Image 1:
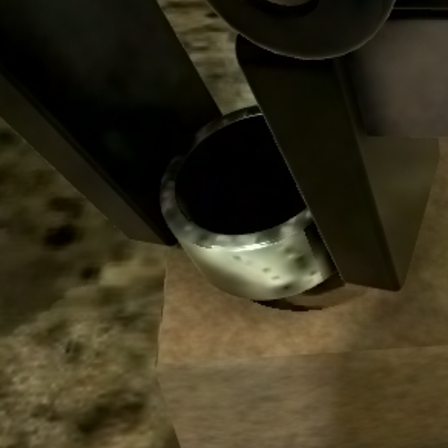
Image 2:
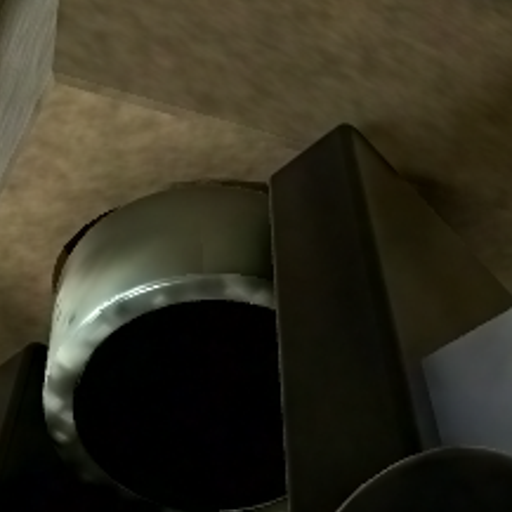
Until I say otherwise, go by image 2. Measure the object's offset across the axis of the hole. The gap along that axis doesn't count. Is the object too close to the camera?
Yes.
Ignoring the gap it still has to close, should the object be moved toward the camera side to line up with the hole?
No
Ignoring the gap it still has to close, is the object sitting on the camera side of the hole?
Yes
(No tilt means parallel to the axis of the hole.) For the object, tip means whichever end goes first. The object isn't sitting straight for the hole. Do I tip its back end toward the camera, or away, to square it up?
Away
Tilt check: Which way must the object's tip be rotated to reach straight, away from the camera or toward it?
The tip must be rotated 16° toward the camera.
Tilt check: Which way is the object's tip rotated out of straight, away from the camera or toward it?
The tip is rotated 16° away from the camera.
